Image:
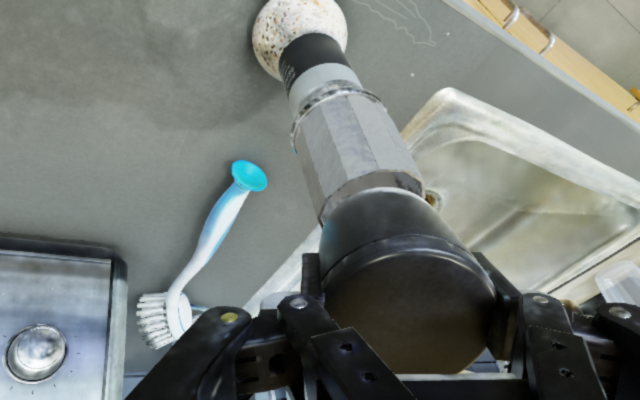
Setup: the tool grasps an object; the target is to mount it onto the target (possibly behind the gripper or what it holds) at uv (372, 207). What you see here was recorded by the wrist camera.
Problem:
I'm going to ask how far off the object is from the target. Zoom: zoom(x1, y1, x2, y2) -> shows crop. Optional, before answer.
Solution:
zoom(260, 100, 530, 370)
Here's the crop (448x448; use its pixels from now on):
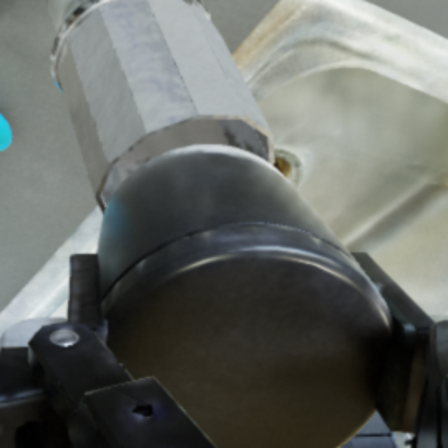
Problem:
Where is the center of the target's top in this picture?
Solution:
(186, 179)
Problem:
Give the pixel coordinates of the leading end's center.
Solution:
(200, 233)
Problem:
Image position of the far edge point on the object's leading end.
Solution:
(227, 308)
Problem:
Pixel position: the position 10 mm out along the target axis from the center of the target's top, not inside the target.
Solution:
(199, 209)
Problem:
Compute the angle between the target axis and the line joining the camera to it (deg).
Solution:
56.2°
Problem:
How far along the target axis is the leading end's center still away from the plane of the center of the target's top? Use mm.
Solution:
15.9 mm
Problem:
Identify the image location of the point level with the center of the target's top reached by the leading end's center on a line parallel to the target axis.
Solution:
(180, 183)
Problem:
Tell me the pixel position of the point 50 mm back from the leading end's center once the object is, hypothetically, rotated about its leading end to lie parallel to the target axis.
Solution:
(278, 427)
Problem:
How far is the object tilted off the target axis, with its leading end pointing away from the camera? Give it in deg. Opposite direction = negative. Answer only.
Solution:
27.4
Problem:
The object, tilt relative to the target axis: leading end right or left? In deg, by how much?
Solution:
right, 3.7°
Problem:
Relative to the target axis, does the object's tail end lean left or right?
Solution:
left
